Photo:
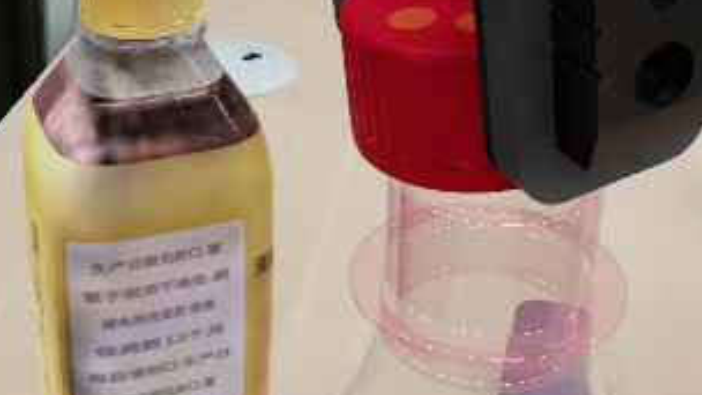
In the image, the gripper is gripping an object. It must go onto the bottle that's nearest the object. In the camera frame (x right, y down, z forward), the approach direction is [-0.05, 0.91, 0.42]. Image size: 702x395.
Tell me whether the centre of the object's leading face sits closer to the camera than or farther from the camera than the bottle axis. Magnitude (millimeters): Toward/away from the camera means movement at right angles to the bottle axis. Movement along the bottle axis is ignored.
Closer, 1.2 mm
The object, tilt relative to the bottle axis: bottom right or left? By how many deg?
Right, 8°
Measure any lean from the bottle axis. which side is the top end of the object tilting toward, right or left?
left
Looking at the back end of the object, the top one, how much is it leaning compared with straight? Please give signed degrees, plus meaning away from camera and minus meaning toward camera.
-5°
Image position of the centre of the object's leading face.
(483,118)
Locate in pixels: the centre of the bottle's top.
(496,167)
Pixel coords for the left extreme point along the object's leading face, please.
(353,121)
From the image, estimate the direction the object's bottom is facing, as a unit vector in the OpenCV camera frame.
[0.10, 0.87, 0.48]
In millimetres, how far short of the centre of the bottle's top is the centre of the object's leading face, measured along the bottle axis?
6.6 mm
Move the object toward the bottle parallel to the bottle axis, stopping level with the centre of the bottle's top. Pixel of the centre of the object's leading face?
(478,170)
